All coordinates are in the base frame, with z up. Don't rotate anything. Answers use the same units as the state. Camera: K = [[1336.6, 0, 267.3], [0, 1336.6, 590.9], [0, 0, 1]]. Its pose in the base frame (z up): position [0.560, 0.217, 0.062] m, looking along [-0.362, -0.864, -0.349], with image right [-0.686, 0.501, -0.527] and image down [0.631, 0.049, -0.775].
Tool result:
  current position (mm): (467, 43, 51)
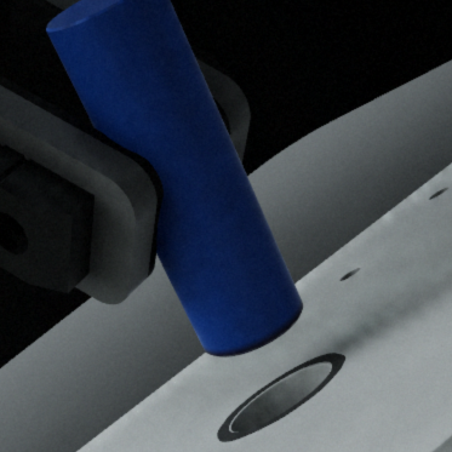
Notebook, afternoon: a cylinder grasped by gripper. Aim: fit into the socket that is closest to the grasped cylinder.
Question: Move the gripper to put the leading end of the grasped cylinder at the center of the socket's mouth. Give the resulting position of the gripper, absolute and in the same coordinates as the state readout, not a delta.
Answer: (472, 48, 42)
